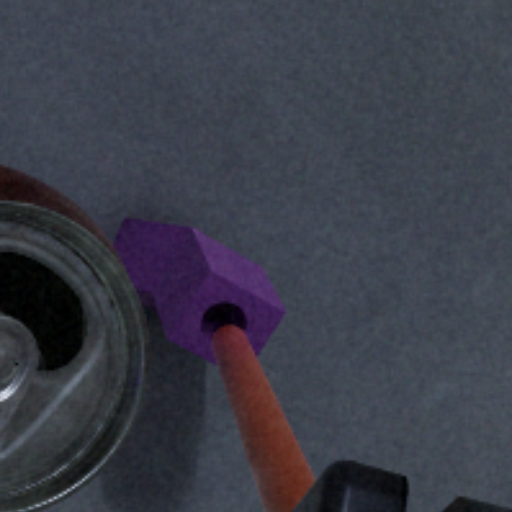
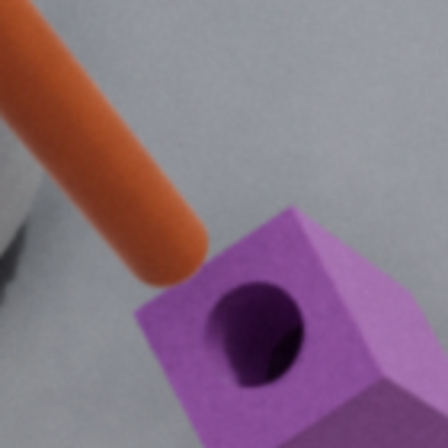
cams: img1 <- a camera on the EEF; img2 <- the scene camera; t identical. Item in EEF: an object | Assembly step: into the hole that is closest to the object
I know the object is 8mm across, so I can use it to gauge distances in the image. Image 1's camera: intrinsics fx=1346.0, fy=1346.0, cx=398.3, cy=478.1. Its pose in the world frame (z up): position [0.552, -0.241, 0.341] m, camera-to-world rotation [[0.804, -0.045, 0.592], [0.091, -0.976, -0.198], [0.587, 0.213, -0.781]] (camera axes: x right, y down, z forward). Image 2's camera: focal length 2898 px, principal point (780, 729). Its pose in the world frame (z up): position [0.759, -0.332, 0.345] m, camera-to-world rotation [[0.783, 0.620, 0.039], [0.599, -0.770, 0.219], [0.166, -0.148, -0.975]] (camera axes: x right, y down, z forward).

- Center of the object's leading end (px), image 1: (229, 342)
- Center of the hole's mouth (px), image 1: (223, 323)
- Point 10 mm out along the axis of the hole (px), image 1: (230, 340)
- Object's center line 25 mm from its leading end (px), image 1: (237, 364)
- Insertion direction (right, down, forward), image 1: [-0.26, -0.46, 0.85]
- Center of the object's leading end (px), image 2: (169, 251)
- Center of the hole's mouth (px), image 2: (253, 334)
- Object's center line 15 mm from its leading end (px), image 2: (99, 164)
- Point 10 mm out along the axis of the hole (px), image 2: (208, 307)
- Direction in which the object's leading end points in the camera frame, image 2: [0.21, 0.35, 0.91]
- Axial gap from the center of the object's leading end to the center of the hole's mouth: 0.0181 m
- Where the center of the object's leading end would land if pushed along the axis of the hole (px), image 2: (253, 304)
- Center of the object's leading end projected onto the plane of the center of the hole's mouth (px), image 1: (217, 313)

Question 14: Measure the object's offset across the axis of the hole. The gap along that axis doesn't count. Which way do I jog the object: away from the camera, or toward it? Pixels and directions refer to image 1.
away

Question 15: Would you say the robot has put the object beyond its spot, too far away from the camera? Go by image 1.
No

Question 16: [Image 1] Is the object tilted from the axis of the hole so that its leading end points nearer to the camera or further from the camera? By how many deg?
13.4° further

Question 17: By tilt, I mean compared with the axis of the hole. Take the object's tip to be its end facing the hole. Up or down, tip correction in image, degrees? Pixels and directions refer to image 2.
Up 13.3°
